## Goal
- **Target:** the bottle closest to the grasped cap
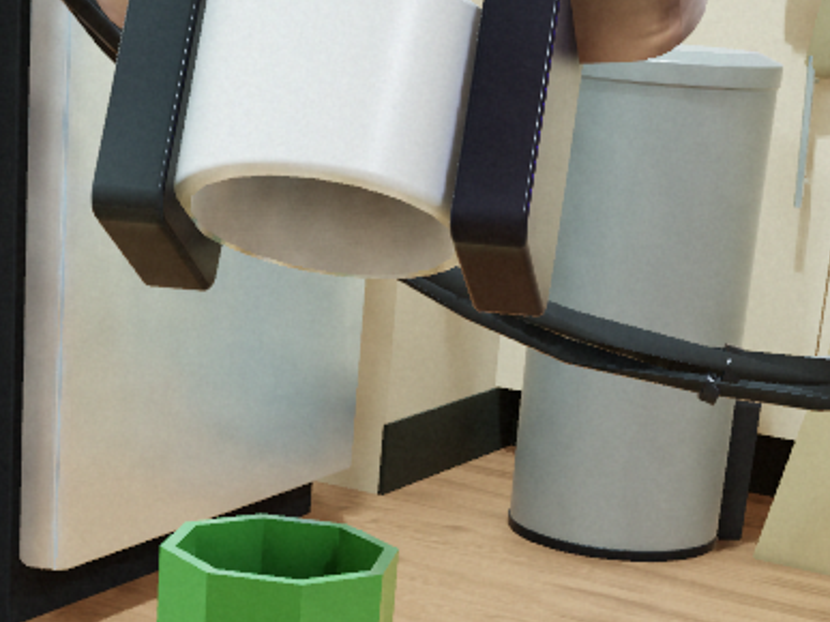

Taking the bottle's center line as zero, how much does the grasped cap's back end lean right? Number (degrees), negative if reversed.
6
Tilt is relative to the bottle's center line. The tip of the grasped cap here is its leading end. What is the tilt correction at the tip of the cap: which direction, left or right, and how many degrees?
Right, 6°
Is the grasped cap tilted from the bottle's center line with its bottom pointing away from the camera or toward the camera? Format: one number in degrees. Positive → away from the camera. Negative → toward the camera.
-27
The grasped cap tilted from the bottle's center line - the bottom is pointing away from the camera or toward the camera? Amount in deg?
27 deg toward
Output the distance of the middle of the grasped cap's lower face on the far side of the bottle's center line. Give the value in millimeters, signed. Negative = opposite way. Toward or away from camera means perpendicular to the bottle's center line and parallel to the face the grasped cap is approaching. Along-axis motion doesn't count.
-0.1
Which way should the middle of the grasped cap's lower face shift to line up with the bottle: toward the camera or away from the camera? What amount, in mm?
0.1 mm away
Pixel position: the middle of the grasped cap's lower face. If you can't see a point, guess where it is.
[322, 228]
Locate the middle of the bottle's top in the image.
[280, 547]
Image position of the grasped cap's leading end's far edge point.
[311, 274]
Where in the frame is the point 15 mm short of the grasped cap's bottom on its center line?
[347, 82]
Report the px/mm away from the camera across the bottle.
2.8
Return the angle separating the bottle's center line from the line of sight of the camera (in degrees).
74
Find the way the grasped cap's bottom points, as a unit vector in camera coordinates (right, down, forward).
[-0.16, 0.98, -0.12]
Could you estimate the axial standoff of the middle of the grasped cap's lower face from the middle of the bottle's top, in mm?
32.4
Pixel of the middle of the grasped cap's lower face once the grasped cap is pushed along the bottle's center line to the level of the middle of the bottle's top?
[300, 548]
